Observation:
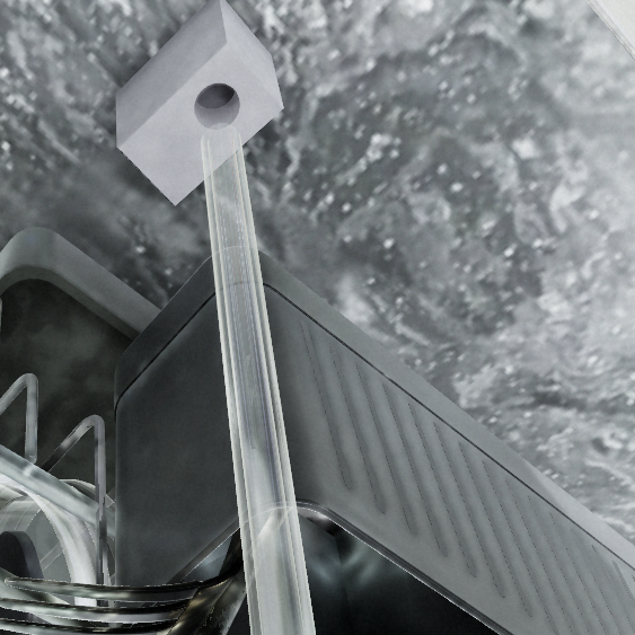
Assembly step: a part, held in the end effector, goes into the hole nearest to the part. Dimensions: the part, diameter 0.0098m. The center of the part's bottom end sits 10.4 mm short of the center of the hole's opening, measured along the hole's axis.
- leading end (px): (220, 143)
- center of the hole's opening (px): (217, 106)
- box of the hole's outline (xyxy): [194, 83, 239, 129]
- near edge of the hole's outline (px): (213, 83)
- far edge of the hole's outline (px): (220, 129)
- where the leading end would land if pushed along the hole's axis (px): (217, 124)

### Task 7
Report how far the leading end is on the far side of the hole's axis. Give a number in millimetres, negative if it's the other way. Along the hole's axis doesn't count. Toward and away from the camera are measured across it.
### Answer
+4.3

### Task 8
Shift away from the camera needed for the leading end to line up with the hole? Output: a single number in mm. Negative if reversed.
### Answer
-4.3

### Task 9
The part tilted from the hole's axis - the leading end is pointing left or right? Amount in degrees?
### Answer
right, 1°

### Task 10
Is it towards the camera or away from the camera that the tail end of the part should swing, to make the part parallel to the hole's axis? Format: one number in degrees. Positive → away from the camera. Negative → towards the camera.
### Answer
-1
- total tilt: 1°
